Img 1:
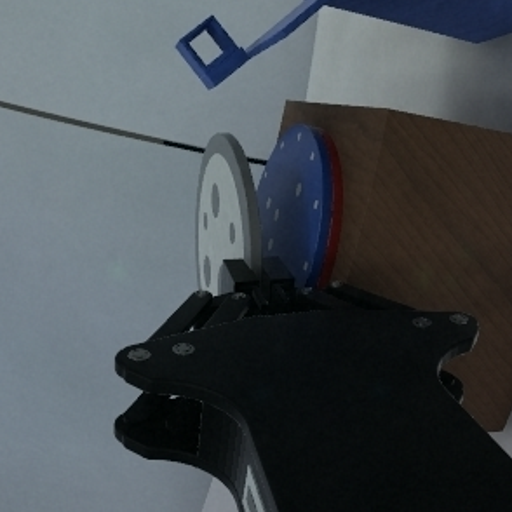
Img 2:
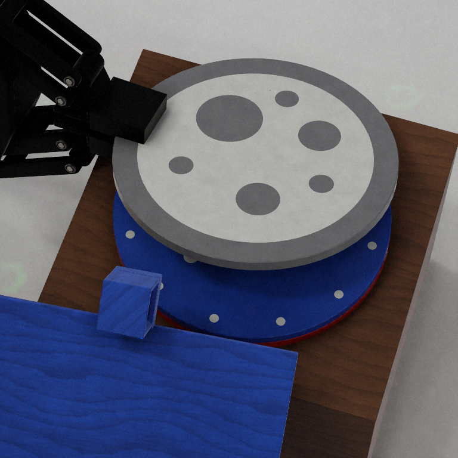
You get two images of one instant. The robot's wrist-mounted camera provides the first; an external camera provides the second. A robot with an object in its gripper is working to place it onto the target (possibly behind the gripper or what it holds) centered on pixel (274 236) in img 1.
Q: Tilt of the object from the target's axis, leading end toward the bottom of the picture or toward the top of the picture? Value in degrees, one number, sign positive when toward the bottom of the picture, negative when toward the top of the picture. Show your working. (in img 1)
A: Leading end at (227, 249)
10 mm back along its center line: (202, 250)
If it were straight, that would be at (202, 244)
The difference has a component of 5.7 px toward the bottom of the picture
At about 2.55 px/mm, that's 5.7 / 2.55 = 2.2 mm
Its rear end leans asin(2.2 / 10) = 13° that way, so its leading end points toward the top of the picture
Answer: -13

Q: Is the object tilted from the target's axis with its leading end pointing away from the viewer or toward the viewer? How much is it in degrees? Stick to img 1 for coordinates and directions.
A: Away, 1°
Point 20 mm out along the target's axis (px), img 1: (226, 228)
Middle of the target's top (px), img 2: (252, 211)
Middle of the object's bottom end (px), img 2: (255, 162)
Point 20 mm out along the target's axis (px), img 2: (253, 180)
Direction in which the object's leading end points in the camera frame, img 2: [-0.01, 0.67, 0.74]
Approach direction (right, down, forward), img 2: [-0.01, 0.48, 0.88]
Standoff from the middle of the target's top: 18.0 mm
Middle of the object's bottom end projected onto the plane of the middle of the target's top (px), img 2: (253, 190)
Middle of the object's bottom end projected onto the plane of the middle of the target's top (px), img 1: (271, 256)
